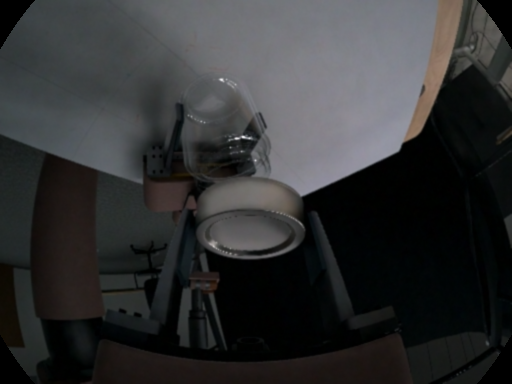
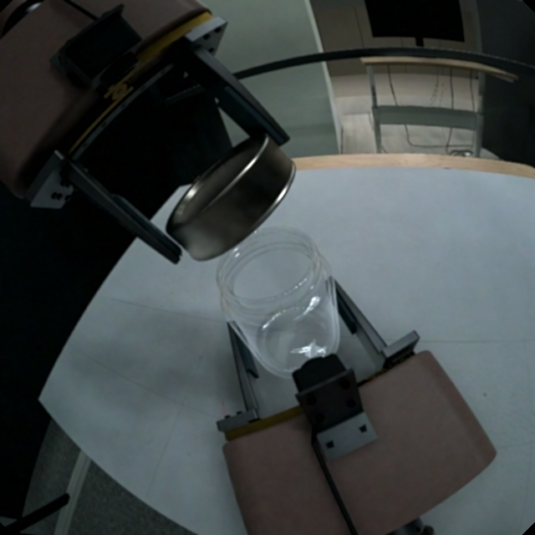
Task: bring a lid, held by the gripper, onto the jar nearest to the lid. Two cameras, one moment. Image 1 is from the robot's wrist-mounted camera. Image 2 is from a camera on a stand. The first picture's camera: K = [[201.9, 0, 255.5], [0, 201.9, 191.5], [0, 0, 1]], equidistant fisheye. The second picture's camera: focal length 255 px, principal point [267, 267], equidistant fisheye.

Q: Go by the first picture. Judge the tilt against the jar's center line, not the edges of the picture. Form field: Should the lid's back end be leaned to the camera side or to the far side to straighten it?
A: The back end should be leaned 18° to the far side.

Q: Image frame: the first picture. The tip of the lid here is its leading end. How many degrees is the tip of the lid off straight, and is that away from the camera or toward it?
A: 18°, away from the camera

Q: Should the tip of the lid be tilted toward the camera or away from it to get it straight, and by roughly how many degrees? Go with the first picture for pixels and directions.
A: Toward the camera, 18°

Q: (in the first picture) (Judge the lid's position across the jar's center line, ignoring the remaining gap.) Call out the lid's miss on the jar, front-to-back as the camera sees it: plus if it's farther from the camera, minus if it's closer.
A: -11 mm

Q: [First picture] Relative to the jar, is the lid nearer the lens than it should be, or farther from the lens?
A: Nearer

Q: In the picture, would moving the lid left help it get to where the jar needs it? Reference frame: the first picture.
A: Yes

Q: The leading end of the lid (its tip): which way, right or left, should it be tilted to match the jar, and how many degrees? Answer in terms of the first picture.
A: Left, 13°

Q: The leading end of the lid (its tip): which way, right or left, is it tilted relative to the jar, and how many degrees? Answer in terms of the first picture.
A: Right, 13°

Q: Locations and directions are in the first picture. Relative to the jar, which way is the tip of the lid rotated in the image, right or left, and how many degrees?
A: Right, 13 degrees
